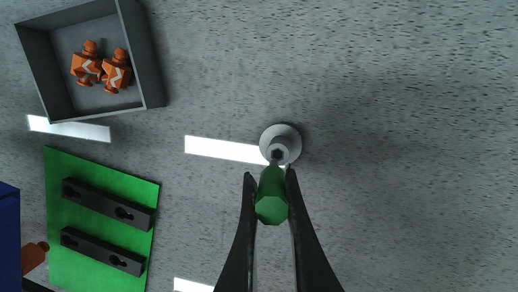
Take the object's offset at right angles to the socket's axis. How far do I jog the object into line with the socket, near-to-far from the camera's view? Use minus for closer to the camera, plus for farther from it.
+1.5 mm
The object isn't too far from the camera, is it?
No, it isn't.
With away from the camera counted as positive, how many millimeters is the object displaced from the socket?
-1.5 mm
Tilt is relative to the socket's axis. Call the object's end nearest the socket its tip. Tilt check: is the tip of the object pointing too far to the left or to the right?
left
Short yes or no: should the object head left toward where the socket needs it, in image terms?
No
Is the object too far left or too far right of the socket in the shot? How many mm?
Left, 1.5 mm
